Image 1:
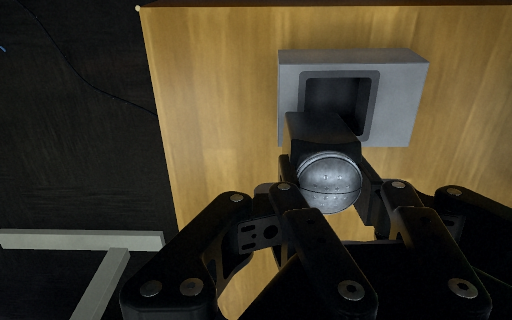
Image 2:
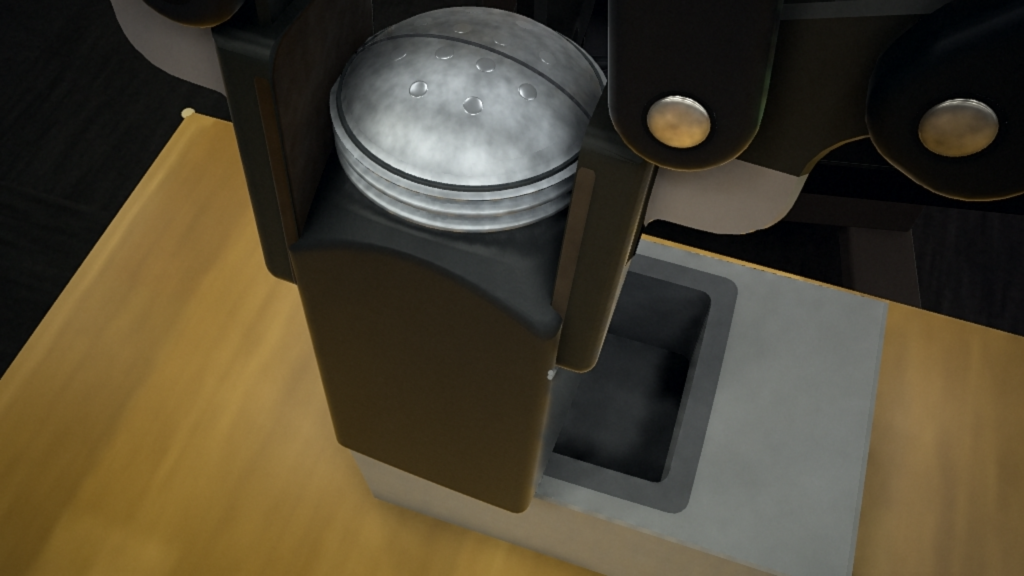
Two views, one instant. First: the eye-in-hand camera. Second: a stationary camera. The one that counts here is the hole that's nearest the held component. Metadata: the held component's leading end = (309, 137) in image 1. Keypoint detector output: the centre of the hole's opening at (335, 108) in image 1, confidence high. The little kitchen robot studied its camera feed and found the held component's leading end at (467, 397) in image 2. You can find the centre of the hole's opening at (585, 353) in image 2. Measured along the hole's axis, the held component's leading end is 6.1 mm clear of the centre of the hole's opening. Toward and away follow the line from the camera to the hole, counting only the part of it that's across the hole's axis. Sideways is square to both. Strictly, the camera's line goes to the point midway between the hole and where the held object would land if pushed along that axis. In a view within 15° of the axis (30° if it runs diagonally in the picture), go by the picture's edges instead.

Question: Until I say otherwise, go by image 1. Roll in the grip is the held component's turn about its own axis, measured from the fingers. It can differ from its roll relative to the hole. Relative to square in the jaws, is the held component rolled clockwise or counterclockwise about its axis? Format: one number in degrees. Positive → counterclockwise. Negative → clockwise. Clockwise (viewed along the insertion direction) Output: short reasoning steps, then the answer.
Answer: Across its leading end, its midline runs from (282, 136) to (335, 137)
Square in the fingers, that would run from (282, 137) to (335, 136)
So it's rolled about 2° clockwise
Answer: -2
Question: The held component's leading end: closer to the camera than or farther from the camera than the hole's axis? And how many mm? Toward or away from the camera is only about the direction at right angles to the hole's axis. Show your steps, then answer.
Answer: Image 1: leading end at (309, 137), hole at (335, 108)
Image 2: leading end at (467, 397), hole at (585, 353)
Let g be the gap along the axis, d the offset away from image 1's camera, and s the offset to the right in image 1
s ≈ -20.8 mm
In image 1 it looks 9.8 mm out along the axis: 0.42 g + 0.9 d + 0.11 s = 9.8
In image 2 it looks -9.5 mm out along the axis: 0.45 g - 0.88 d + 0.15 s = -9.5
Solving: g = 6.3 mm, d = 10.5 mm
Answer: 10.5 mm farther
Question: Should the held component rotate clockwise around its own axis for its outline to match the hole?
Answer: no
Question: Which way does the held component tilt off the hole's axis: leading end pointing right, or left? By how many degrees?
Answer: 4 deg left
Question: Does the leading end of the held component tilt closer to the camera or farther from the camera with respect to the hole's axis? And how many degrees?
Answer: 6 deg farther
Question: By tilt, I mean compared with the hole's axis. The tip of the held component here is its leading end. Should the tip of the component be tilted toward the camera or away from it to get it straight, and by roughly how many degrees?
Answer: Toward the camera, 6°
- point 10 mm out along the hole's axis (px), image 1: (338, 114)
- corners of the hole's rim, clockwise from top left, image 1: (305, 77), (372, 77), (362, 136), (302, 136)
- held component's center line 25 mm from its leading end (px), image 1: (315, 152)
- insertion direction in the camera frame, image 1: [0.04, -0.52, 0.85]
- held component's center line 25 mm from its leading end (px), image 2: (468, 310)
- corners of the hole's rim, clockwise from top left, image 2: (516, 240), (715, 293), (666, 487), (445, 418)
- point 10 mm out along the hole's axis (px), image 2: (588, 327)
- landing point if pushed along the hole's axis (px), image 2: (469, 411)
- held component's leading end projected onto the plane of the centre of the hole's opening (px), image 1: (308, 132)
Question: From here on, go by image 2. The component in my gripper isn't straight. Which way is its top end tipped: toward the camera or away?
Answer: Away from the camera.
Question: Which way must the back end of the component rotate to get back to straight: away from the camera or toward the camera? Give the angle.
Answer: Toward the camera, 7°
